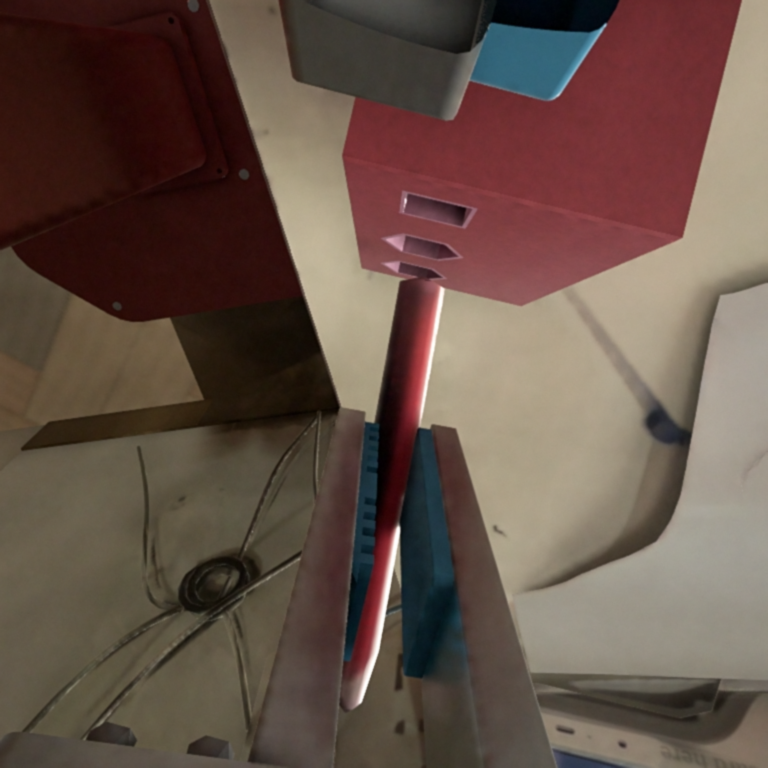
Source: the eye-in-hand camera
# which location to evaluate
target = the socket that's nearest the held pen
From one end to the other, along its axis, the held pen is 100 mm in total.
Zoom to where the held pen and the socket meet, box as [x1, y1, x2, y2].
[300, 190, 530, 420]
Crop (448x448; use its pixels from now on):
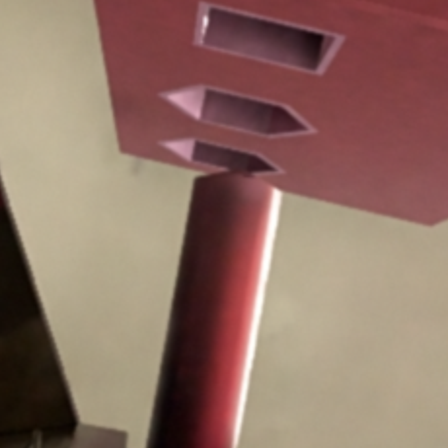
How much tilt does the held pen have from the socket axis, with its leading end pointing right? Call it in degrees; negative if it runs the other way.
-3
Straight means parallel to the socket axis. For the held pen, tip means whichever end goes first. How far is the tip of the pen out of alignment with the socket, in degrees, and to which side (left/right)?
3 degrees, left
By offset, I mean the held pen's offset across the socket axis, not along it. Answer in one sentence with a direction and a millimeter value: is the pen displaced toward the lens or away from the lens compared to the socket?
It is displaced 6 mm away from the lens.
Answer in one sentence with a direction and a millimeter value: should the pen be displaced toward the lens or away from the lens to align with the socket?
It should be displaced 6 mm toward the lens.
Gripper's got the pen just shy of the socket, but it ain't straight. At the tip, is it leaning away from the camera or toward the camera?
Away
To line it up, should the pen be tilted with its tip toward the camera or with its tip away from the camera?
Tilt it 3° with its tip toward the camera.
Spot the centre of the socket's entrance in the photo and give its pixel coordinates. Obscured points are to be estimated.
[238, 113]
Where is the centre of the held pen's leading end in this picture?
[240, 168]
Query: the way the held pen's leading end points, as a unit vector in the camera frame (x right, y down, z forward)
[0.18, -0.98, 0.02]
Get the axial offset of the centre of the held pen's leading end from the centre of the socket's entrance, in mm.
5 mm
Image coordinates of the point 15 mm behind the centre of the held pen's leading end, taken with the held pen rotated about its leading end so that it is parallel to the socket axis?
[211, 293]
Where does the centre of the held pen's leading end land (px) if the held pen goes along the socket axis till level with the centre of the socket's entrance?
[250, 128]
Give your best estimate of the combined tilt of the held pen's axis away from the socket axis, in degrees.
4°
